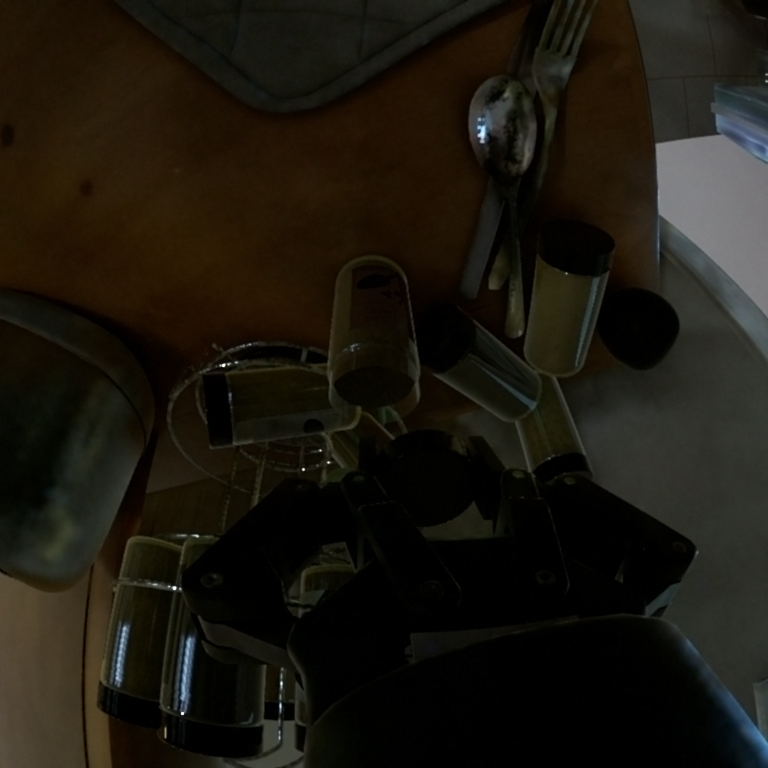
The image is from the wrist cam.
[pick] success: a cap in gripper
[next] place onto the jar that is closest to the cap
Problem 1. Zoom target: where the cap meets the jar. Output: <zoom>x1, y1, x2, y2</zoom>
<zoom>310, 320, 560, 570</zoom>
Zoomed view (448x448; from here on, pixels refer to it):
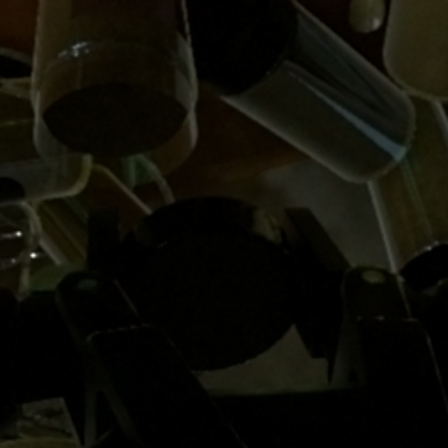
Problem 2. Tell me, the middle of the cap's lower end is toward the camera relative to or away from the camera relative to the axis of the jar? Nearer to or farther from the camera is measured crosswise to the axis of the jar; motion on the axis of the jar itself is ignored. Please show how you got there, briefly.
Leading end at (203, 271), jar at (114, 112)
Gap along the axis ≈ 37.2 mm
Pushed straight on, it lands at (189, 151)
Its miss has a component of 45.0 px away from the camera
Scale that way ≈ 2.44 px/mm
Offset = 45.0 / 2.44 = 18.4 mm
Answer: Away
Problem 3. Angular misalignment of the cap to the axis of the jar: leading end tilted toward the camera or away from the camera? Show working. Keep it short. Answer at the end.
If it were straight, the cap would be seen about 62° from end-on
It's seen about 40° from end-on
Its back end leans 62 - 40 = 22° toward the camera, so its leading end points away from the camera
Answer: Away
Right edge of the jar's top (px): (188, 106)
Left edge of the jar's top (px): (41, 118)
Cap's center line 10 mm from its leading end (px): (208, 298)
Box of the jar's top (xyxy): [41, 59, 188, 157]
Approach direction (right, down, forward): [-0.04, -0.75, 0.66]
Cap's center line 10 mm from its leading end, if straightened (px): (207, 308)
